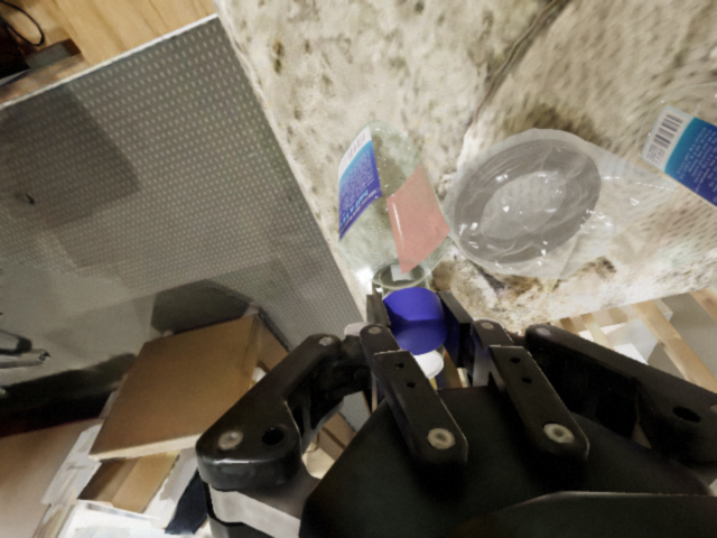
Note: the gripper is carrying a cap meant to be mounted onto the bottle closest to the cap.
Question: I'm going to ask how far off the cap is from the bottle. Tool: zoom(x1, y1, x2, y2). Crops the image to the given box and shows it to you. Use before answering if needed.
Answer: zoom(340, 270, 460, 390)
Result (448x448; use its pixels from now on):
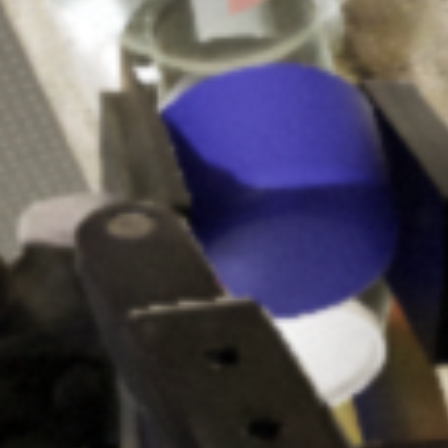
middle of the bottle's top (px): (251, 113)
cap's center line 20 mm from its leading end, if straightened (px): (285, 266)
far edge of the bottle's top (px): (263, 169)
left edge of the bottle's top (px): (162, 130)
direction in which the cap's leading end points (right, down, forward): [-0.06, -0.69, 0.72]
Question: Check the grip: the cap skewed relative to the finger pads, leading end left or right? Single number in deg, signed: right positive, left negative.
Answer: 0
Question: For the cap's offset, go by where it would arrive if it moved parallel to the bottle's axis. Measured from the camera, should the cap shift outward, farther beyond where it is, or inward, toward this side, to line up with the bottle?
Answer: Outward
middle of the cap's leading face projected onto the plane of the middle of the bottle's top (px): (251, 103)
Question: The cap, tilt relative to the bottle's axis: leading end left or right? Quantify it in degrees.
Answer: 0°
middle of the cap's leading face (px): (259, 140)
